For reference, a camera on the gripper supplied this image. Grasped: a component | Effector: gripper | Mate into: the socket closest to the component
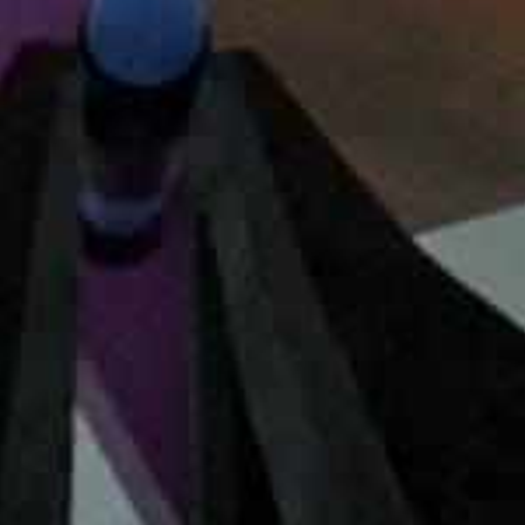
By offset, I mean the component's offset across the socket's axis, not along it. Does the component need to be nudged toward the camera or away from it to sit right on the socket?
Toward it

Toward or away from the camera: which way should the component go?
Toward the camera

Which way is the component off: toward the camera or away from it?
Away from the camera, 2.0 mm.
